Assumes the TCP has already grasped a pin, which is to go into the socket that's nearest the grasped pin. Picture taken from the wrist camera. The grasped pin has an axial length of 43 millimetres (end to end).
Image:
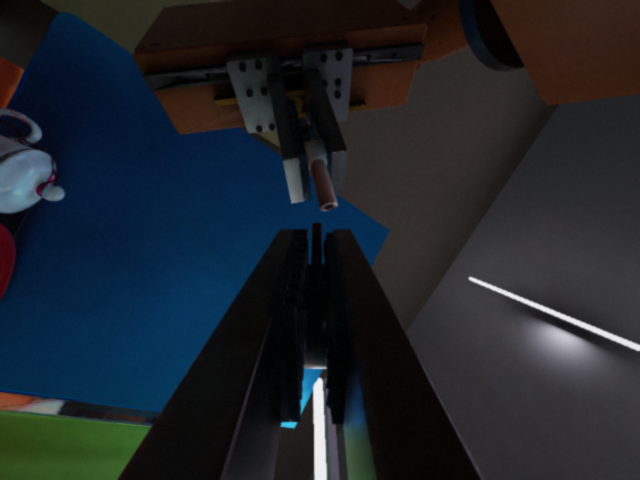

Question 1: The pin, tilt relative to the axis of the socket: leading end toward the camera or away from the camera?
away
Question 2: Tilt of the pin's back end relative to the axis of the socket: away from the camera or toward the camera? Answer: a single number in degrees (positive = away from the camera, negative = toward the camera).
-3
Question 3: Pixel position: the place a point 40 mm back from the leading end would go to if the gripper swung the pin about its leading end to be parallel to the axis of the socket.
(342, 352)
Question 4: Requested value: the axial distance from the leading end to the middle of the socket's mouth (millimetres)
6.0 mm
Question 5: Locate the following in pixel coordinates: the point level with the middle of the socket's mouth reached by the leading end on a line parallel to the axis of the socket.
(313, 208)
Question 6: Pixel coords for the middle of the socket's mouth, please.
(328, 206)
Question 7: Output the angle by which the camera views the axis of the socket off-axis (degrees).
63°
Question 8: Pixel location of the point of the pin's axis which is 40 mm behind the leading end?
(315, 356)
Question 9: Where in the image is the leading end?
(317, 223)
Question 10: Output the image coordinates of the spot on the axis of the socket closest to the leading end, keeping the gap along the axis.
(332, 221)
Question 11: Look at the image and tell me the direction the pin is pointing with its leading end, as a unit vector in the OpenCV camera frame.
[0.00, -0.93, 0.37]
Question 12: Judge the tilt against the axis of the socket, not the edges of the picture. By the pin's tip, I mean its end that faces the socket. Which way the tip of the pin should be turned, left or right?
It should be turned to the left.
